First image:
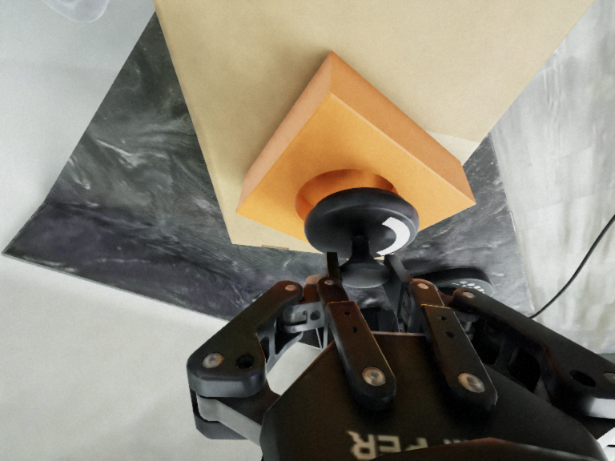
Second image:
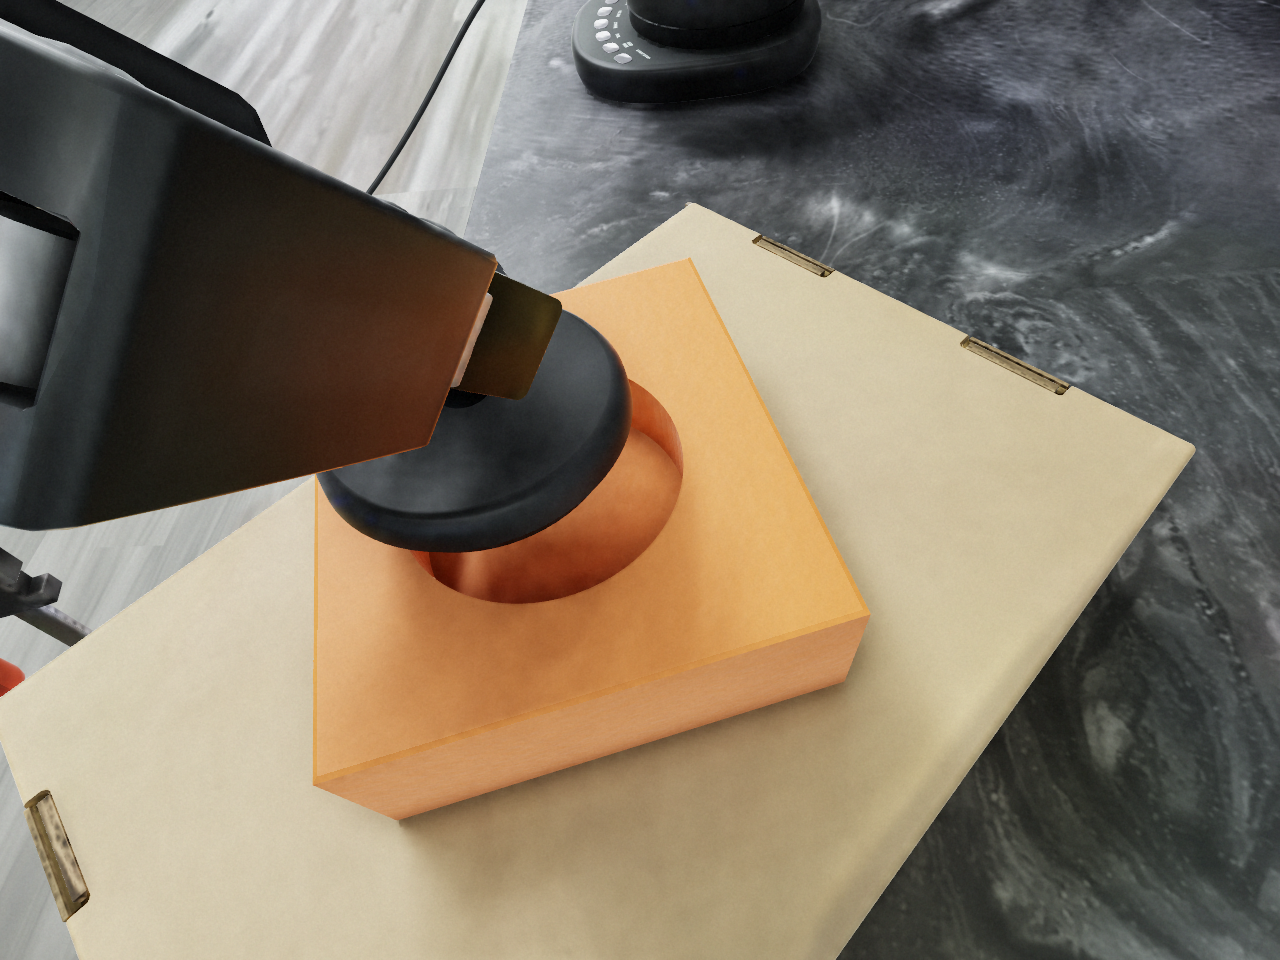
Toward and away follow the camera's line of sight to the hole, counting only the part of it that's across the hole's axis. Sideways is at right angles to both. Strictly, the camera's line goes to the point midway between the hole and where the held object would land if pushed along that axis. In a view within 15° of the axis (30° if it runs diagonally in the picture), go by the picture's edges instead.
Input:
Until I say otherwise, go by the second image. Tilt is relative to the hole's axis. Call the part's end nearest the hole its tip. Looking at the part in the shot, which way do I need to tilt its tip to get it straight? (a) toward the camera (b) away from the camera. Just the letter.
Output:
b
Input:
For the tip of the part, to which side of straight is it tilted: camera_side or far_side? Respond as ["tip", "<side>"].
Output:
["tip", "camera_side"]
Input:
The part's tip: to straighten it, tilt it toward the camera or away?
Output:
Away, by 3°.
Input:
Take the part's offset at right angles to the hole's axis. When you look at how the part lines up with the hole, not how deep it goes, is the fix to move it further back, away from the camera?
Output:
No
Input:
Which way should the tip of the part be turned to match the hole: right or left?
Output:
Right
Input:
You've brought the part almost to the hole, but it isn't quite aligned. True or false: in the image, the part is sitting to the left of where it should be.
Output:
True
